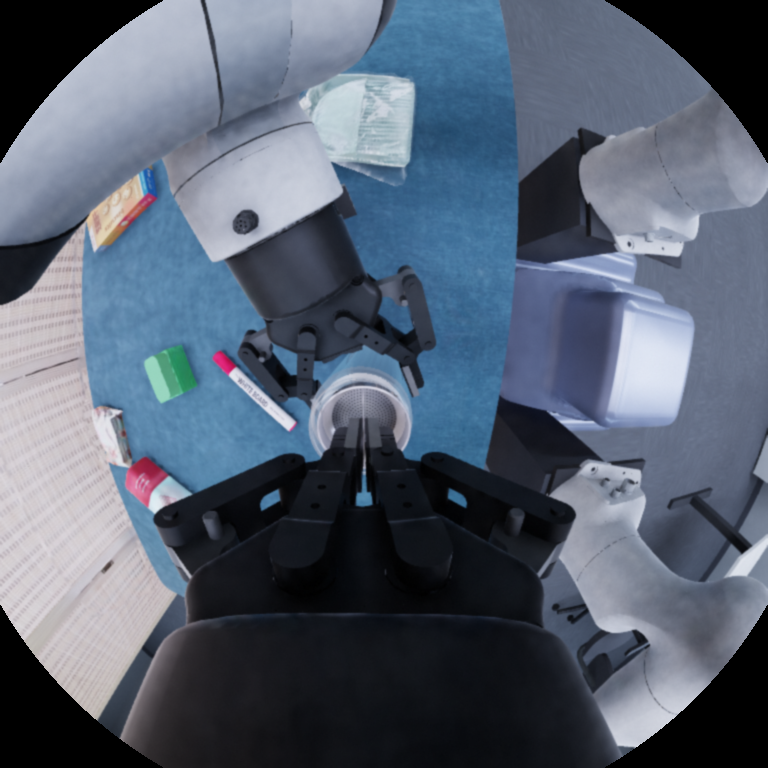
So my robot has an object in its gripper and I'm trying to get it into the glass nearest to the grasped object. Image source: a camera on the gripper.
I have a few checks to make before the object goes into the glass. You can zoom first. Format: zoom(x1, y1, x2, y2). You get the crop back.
zoom(240, 290, 440, 490)
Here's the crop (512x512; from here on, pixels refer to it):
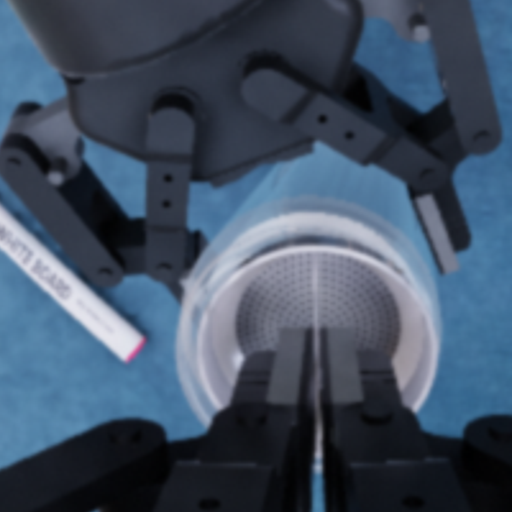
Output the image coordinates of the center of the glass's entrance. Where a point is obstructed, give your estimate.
(299, 366)
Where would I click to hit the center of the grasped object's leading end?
(317, 328)
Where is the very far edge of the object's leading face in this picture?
(296, 404)
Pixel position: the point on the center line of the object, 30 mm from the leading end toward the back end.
(315, 397)
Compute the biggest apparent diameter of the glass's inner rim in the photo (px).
230 px
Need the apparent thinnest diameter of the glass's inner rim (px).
203 px
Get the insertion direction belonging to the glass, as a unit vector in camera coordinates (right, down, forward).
[0.04, -0.27, 0.96]
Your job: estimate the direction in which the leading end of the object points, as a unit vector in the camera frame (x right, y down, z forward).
[-0.04, -0.34, 0.94]
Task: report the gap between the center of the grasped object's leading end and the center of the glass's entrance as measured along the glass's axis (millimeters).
6 mm
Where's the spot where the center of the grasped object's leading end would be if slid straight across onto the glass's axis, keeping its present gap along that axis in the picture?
(296, 377)
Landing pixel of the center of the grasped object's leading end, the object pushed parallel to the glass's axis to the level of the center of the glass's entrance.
(320, 319)
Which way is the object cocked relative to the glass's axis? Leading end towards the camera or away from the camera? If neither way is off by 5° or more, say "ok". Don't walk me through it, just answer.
ok
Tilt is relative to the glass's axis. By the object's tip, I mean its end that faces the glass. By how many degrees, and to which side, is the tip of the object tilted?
5° to the left
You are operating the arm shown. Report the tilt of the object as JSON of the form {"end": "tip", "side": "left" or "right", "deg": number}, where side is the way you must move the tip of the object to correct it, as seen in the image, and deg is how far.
{"end": "tip", "side": "right", "deg": 5}
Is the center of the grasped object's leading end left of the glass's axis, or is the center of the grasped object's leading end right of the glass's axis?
right
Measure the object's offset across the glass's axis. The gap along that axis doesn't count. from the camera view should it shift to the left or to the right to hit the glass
to the left
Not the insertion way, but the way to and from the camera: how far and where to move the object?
13 mm farther from the camera
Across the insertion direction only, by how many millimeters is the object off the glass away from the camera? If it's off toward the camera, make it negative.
-13 mm
